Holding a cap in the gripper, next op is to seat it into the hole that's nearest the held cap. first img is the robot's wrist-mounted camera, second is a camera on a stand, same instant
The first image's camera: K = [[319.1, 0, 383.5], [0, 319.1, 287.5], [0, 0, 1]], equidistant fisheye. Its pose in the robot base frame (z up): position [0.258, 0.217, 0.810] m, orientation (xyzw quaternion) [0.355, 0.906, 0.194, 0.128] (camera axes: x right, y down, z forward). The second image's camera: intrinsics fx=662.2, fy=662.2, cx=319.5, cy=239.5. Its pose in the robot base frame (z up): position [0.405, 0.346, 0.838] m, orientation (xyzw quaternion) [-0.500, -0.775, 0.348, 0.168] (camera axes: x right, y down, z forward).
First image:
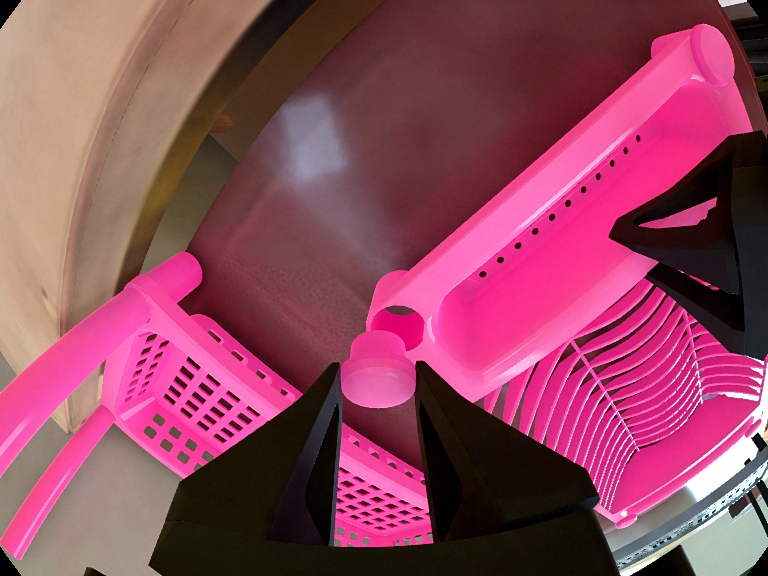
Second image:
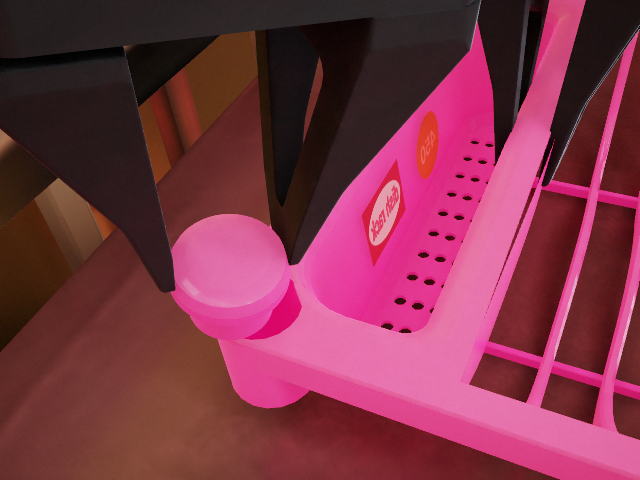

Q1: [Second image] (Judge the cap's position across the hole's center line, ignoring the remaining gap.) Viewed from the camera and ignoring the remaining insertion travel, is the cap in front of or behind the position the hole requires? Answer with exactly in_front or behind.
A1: in_front
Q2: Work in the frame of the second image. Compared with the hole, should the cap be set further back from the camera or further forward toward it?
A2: Further back
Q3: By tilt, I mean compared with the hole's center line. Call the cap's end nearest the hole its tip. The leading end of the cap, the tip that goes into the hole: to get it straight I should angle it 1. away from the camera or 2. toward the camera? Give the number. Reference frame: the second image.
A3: 2
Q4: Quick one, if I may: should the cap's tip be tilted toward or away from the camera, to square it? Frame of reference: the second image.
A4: Toward
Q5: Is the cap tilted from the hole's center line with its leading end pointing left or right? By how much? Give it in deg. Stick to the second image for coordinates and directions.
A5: 7° left
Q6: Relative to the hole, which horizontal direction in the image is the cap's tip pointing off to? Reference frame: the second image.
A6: Left
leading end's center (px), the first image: [378, 349]
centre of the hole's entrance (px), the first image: [398, 329]
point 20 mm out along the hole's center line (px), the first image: [395, 359]
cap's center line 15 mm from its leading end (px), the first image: [378, 378]
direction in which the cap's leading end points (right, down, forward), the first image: [-0.02, -0.61, 0.79]
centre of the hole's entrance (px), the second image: [260, 304]
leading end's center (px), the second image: [231, 302]
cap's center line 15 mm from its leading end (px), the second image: [229, 270]
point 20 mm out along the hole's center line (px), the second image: [248, 254]
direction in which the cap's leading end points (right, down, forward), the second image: [-0.08, 0.60, 0.80]
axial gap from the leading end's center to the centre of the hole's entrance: 9 mm
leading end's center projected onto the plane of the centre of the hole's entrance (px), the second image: [237, 323]
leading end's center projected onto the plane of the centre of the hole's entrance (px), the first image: [380, 336]
